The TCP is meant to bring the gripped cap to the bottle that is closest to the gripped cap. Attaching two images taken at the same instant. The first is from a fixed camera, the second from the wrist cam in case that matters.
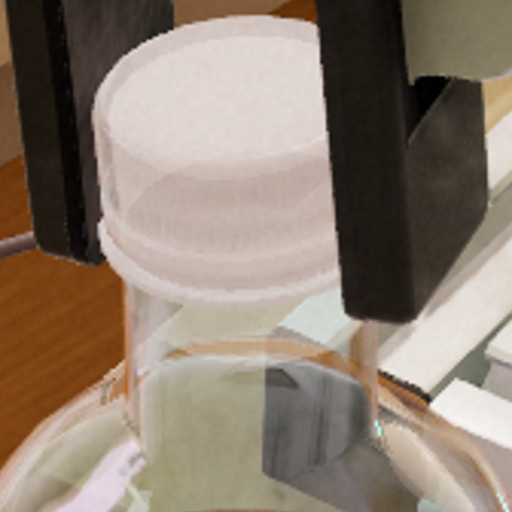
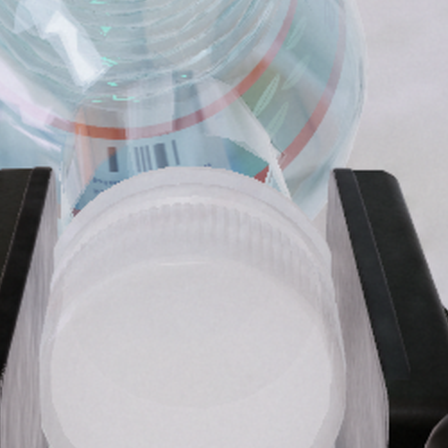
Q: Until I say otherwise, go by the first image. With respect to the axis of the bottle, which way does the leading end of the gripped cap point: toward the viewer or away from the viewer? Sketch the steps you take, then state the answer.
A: If it were straight, the gripped cap would be seen about 52° from end-on
It's seen about 56° from end-on
Its tail end leans 56 - 52 = 4° away from the viewer, so its leading end points toward the viewer
So: Toward

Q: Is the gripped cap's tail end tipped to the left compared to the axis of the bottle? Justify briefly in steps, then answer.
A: Leading end at (250, 221)
10 mm back along its center line: (241, 132)
If it were straight, that would be at (252, 135)
The difference has a component of 11.5 px to the left
At about 10.84 px/mm, that's 11.5 / 10.84 = 1.1 mm
Its tail end leans asin(1.1 / 10) = 6° that way, so its leading end points to the right
So: Yes

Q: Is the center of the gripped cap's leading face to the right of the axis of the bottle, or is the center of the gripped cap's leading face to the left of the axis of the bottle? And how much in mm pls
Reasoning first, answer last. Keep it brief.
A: Leading end at (250, 221), bottle at (253, 283)
Gap along the axis ≈ 8.6 mm
Pushed straight on, it lands at (248, 292)
Its miss has a component of 4.5 px to the left
Scale that way ≈ 10.5 px/mm
Offset = 4.5 / 10.5 = 0.4 mm
So: Left, 0.4 mm

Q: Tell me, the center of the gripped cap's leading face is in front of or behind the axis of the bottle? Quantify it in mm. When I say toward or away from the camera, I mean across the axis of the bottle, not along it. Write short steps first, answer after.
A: The first image: leading end at (250, 221), bottle at (253, 283)
The second image: leading end at (191, 300), bottle at (180, 241)
Let g be the gap along the axis, d the offset away from the first image's camera, and s the offset to the right in the first image
s ≈ -0.4 mm
In the first image it looks 5.8 mm out along the axis: 0.78 g + 0.63 d = 5.8
In the second image it looks 5.7 mm out along the axis: 0.5 g - 0.84 d - 0.19 s = 5.7
Solving: g = 8.7 mm, d = -1.5 mm
So: In front, 1.5 mm
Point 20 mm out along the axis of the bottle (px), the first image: (257, 114)
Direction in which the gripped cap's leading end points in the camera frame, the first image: [0.07, 0.81, 0.58]
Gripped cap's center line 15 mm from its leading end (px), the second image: (190, 399)
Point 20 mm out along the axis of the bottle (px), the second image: (204, 358)
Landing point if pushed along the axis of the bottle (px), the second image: (182, 254)

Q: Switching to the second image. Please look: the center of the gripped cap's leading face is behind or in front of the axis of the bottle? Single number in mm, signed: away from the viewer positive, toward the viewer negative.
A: +1.5

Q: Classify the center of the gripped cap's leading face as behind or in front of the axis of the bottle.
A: Behind
